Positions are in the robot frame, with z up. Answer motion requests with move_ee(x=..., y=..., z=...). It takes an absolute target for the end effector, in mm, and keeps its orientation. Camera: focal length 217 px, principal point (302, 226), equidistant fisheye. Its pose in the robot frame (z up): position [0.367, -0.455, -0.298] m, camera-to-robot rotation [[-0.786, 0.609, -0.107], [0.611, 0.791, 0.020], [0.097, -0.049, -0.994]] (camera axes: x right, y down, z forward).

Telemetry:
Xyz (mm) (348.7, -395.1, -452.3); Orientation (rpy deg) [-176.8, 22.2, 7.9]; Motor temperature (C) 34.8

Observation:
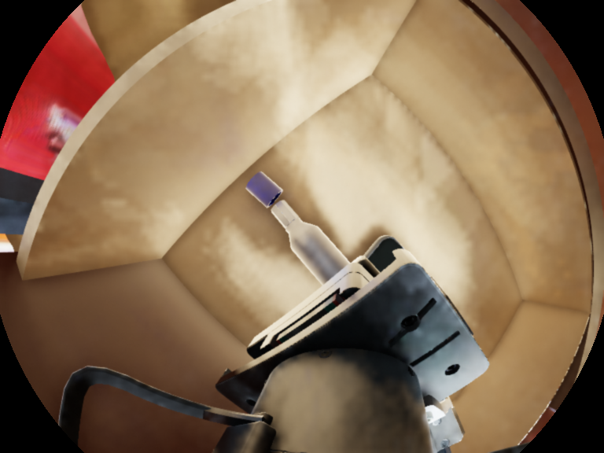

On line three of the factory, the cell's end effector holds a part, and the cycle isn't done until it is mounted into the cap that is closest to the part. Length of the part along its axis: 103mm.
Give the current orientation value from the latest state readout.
[-176.8, 22.2, 7.9]

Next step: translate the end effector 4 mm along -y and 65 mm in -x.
move_ee(x=283.7, y=-399.1, z=-452.3)
